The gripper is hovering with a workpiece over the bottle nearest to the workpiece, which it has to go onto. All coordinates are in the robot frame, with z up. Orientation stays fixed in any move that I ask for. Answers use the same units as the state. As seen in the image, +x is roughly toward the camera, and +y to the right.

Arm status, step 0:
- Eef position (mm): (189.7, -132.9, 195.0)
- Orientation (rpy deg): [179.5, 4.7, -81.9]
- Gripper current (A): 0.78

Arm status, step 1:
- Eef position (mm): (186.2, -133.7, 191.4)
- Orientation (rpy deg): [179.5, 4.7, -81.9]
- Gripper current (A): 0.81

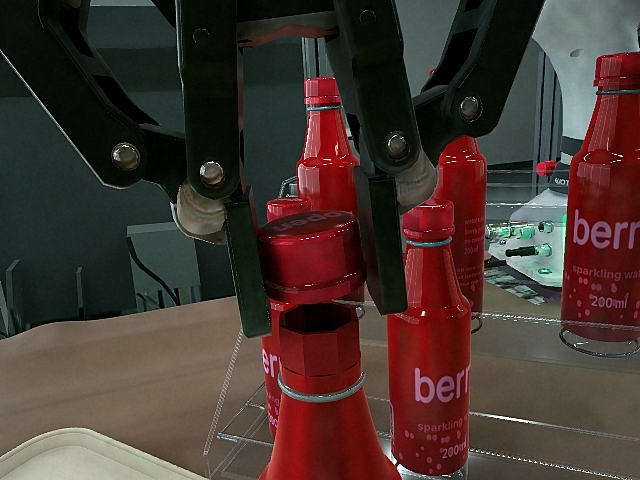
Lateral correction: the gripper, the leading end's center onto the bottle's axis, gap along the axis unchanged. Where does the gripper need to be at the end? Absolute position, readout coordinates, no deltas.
(185.7, -133.6, 191.4)

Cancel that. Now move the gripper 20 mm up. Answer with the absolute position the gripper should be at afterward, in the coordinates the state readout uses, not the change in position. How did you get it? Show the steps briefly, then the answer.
Now at (186.2, -133.7, 191.4)
Move by (0.0, 0.0, 20.0)
x: 186.2 + 0.0 = 186.2
y: -133.7 + 0.0 = -133.7
z: 191.4 + 20.0 = 211.4
So: (186.2, -133.7, 211.4)

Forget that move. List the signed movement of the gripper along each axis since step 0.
(-3.5, -0.8, -3.6)

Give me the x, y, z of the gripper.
(186.2, -133.7, 191.4)

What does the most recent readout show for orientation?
[179.5, 4.7, -81.9]
